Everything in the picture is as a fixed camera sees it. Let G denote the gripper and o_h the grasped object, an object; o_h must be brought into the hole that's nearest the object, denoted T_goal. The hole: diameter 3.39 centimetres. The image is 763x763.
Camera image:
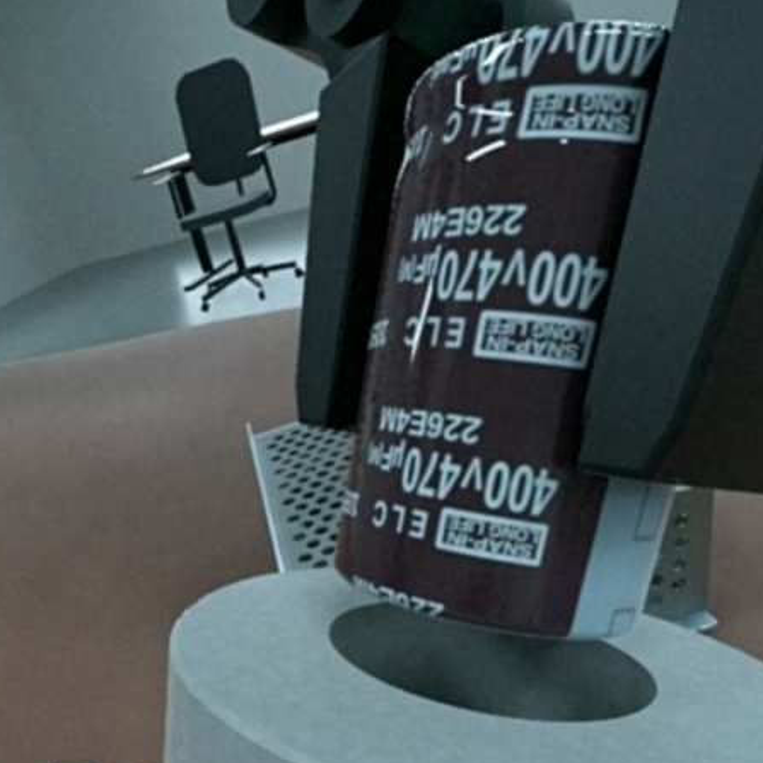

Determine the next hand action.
Swing the object's tail end 2.1° left and 3.7° to the near side, pivoting on its leading end. Move the object 2 mm right and 1 mm to the near side. Then slide it straight in.

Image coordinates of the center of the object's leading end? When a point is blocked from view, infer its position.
(477, 594)

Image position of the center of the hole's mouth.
(484, 649)

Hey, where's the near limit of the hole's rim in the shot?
(475, 711)

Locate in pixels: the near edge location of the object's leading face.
(469, 629)

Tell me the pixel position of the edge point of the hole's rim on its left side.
(332, 621)

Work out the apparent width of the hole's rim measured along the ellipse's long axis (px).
334 px

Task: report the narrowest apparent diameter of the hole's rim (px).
105 px

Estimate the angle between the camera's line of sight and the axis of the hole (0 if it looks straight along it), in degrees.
71.1°

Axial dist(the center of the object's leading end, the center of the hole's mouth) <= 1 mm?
no

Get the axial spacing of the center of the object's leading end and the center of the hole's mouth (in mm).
6 mm

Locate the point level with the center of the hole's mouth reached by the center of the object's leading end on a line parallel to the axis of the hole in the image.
(468, 643)

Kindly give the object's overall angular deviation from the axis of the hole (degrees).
4.2°

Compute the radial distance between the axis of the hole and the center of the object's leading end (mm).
2 mm
